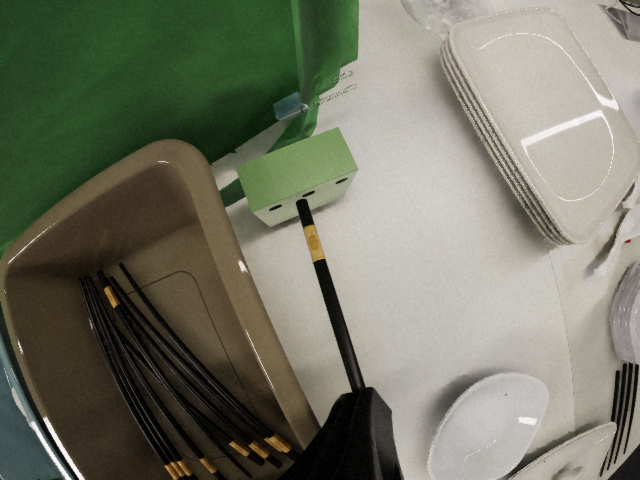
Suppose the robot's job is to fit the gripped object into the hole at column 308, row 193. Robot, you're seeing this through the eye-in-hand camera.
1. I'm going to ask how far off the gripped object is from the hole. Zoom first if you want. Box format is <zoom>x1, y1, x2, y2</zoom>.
<zoom>270, 160, 370, 260</zoom>
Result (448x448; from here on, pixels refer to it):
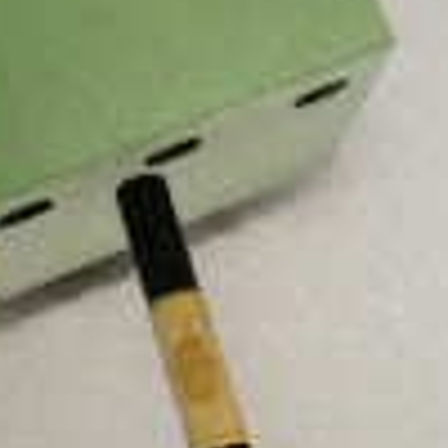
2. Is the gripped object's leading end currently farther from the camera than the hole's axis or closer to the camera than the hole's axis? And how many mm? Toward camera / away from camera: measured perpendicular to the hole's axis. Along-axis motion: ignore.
Can't tell exactly from this view: probably between 14.0 mm closer and 2.0 mm closer. I'd look again from closer, or from another side.
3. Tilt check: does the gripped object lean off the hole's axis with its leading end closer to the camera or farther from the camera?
farther
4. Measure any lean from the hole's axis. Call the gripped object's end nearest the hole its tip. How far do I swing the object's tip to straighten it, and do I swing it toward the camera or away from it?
19°, toward the camera
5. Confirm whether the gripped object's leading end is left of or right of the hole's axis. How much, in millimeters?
left, 5.7 mm
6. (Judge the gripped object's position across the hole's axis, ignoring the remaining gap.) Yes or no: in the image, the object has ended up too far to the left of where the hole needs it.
Yes
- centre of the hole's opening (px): (173, 152)
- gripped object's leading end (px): (139, 185)
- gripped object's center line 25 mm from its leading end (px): (193, 361)
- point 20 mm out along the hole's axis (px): (232, 289)
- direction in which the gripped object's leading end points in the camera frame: [-0.28, -0.89, 0.36]
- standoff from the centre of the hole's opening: 4.1 mm
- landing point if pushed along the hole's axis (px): (127, 155)
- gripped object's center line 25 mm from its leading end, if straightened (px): (217, 368)
